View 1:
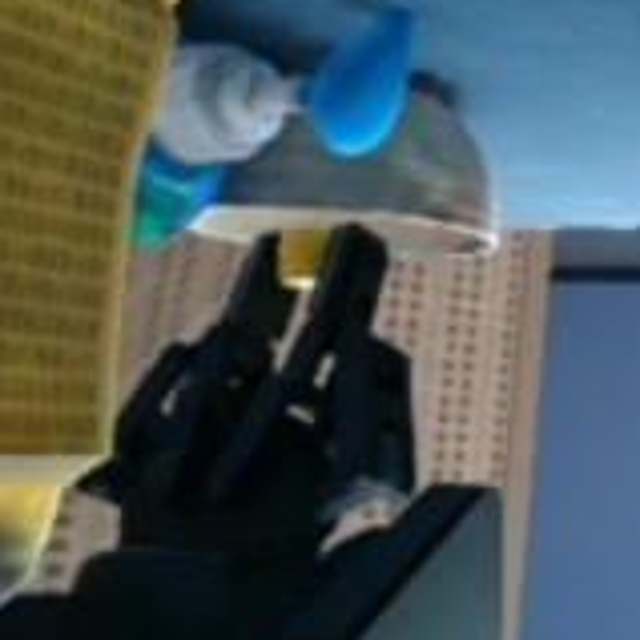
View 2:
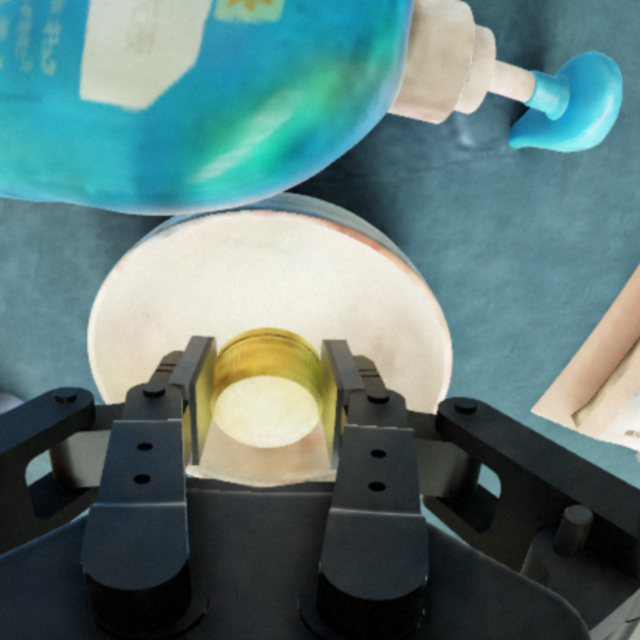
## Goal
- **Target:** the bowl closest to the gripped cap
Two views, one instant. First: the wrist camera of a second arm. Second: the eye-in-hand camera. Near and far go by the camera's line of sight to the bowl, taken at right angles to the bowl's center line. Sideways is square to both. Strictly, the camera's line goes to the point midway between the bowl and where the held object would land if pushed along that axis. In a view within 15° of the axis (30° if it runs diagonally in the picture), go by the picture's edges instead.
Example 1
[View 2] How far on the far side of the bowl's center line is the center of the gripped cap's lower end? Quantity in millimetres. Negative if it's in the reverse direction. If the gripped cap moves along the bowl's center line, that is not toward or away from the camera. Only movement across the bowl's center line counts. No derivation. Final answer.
-7.5
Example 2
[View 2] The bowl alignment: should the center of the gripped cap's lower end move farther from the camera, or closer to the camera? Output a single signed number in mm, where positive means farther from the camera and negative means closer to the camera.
7.5
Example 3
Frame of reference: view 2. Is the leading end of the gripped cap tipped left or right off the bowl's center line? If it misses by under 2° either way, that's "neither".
left
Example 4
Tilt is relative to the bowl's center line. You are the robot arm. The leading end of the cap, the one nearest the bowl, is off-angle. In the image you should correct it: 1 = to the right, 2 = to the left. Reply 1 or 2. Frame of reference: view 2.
1
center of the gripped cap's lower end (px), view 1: (327, 235)
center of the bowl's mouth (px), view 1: (340, 234)
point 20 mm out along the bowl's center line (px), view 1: (333, 286)
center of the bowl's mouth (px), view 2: (264, 384)
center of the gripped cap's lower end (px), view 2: (268, 369)
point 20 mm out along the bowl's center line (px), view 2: (258, 431)
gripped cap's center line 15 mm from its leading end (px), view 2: (267, 404)
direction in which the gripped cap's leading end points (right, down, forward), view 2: [0.01, -0.46, 0.89]
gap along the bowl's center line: 1.4 mm
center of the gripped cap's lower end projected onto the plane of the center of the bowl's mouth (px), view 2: (268, 366)
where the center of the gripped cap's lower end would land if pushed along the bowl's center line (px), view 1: (327, 231)
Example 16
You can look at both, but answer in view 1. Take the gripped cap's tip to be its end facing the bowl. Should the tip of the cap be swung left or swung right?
It should be swung right.
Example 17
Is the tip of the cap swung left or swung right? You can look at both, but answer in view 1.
It's swung left.
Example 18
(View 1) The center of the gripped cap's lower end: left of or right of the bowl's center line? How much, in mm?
left, 4.7 mm
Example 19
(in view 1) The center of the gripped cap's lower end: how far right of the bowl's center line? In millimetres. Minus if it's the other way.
-4.7
